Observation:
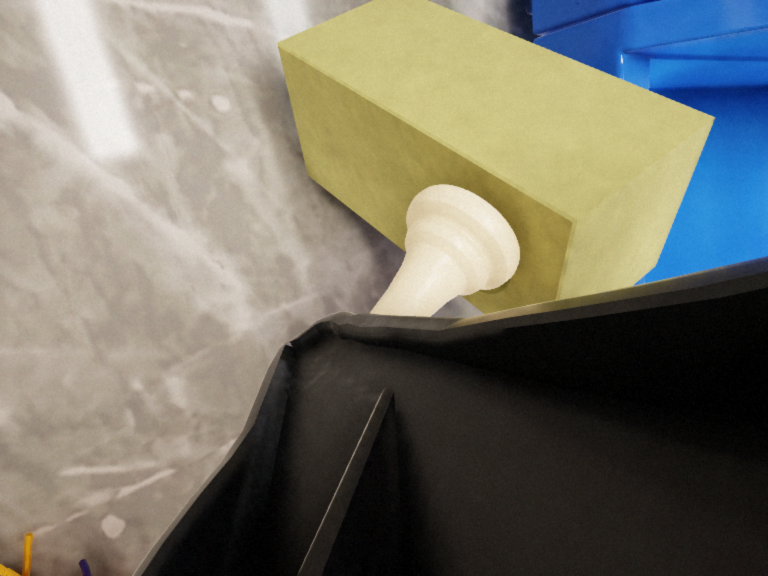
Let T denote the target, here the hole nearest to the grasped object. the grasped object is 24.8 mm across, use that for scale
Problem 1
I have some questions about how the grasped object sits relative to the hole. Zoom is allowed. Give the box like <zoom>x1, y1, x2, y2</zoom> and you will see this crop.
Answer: <zoom>280, 90, 670, 480</zoom>
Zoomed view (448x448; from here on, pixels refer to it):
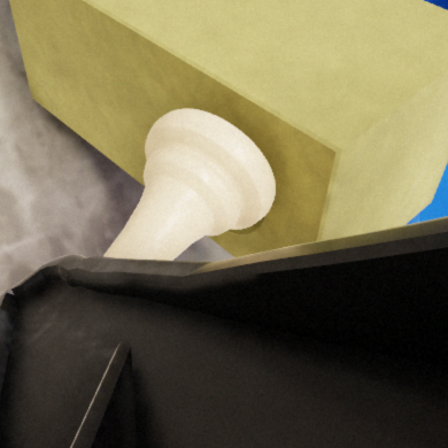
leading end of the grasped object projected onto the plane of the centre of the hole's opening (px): (239, 145)
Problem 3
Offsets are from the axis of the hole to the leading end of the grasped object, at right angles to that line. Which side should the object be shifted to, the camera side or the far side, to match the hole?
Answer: The far side, 13.2 mm.
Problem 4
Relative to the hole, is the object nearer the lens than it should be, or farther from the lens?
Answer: Nearer
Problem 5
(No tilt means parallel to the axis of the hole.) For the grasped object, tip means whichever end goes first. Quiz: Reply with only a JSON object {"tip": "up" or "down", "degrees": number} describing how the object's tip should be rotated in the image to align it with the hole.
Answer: {"tip": "down", "degrees": 14}
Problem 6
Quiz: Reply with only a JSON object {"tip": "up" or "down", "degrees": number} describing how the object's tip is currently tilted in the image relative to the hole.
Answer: {"tip": "up", "degrees": 14}
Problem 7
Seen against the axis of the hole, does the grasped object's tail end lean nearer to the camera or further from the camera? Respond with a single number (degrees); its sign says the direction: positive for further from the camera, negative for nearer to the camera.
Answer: -3
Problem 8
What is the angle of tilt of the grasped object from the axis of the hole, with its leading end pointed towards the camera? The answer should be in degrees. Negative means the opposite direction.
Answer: -3
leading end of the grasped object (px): (215, 162)
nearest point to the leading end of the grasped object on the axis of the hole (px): (190, 190)
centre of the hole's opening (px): (213, 175)
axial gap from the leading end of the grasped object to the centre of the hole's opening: 6.1 mm
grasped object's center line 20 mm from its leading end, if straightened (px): (127, 222)
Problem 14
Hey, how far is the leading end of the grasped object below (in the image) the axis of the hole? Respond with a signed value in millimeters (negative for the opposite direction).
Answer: -1.7
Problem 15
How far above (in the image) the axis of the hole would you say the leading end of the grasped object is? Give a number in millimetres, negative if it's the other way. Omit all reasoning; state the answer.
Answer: 1.7
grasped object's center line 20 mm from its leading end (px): (148, 243)
